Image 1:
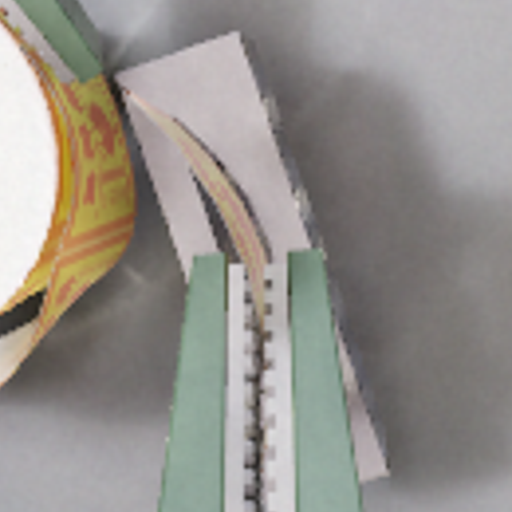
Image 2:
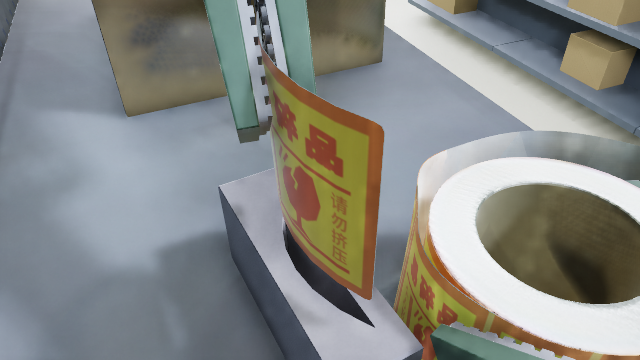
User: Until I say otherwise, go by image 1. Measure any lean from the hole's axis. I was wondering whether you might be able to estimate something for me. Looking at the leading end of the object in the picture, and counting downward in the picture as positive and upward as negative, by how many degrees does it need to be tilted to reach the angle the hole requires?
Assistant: -5.1°
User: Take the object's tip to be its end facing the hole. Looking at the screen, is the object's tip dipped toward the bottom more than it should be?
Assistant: Yes
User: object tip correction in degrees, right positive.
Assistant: 1.6
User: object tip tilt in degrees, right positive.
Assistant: -1.6
